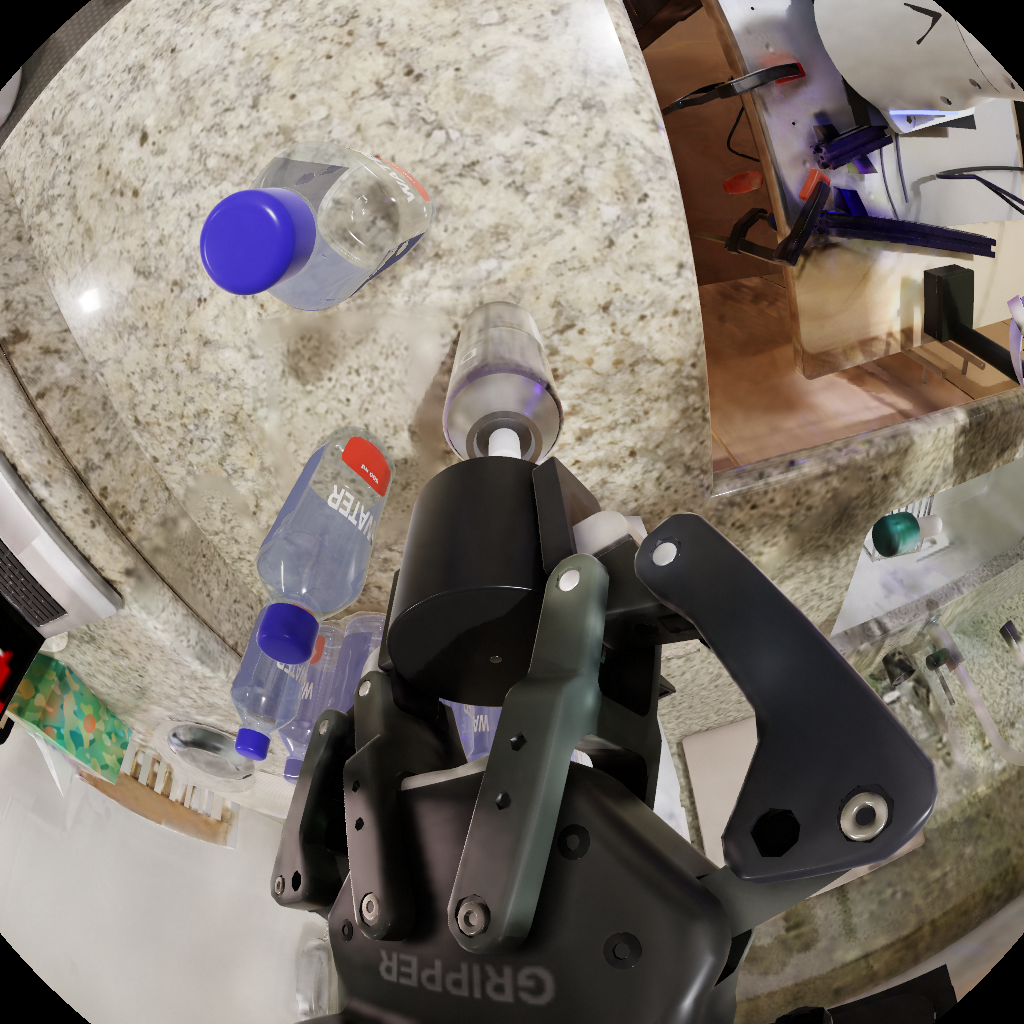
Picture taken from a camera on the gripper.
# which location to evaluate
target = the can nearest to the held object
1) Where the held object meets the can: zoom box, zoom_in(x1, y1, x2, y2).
zoom_in(330, 400, 590, 660)
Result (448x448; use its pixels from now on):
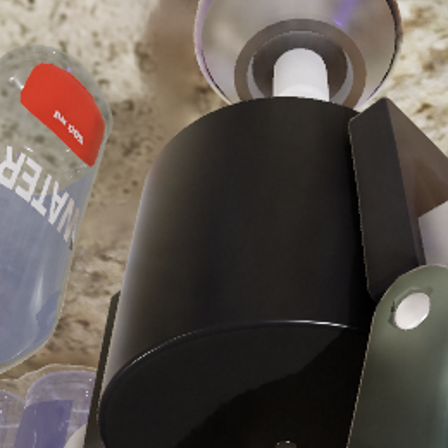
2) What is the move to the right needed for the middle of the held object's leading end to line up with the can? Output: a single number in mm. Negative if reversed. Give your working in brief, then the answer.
Leading end at (285, 219), can at (301, 111)
Gap along the axis ≈ 33.7 mm
Pushed straight on, it lands at (284, 114)
Its miss has a component of 17.4 px to the left
Scale that way ≈ 4.74 px/mm
Offset = 17.4 / 4.74 = 3.7 mm
So: 3.7
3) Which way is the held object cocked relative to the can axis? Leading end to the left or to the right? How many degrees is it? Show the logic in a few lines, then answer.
Leading end at (285, 219)
30 mm back along its center line: (285, 349)
If it were straight, that would be at (287, 350)
The difference has a component of 1.9 px to the left
At about 6.68 px/mm, that's 1.9 / 6.68 = 0.3 mm
Its tail end leans asin(0.3 / 30) = 1° that way, so its leading end points to the right
So: 1 deg right
